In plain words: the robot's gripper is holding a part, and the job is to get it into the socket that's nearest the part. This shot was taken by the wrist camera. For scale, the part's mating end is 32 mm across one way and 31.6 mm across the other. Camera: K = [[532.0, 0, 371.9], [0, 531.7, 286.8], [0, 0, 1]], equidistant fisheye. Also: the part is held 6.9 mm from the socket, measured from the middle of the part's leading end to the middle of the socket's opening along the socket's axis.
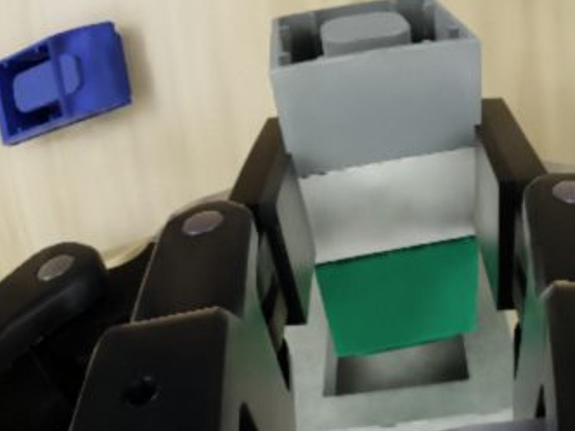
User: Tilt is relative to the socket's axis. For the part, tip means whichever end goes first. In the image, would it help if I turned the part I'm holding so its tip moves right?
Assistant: Yes
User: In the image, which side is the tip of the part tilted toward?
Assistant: Left
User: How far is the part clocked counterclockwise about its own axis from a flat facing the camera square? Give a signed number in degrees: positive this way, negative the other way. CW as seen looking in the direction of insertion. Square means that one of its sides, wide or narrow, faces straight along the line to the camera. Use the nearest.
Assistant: 6
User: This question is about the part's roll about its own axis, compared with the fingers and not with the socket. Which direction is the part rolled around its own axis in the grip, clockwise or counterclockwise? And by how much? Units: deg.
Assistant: counterclockwise, 9°
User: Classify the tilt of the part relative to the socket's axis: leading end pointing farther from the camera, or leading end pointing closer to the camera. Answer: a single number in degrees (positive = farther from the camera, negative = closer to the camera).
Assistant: 1
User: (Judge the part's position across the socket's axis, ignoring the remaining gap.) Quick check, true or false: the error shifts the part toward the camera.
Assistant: False
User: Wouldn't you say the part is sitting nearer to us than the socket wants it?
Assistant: No
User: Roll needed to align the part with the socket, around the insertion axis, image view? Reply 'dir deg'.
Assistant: cw 9
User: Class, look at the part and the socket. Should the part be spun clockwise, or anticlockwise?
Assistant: clockwise
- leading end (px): [396, 308]
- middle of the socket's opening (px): [393, 332]
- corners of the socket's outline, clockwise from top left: [329, 293], [454, 274], [471, 379], [322, 397]
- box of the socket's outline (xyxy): [322, 274, 471, 397]
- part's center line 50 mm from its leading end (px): [375, 126]
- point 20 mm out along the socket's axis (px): [378, 276]
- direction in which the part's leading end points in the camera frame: [0.11, 0.71, 0.70]
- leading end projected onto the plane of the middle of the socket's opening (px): [401, 326]
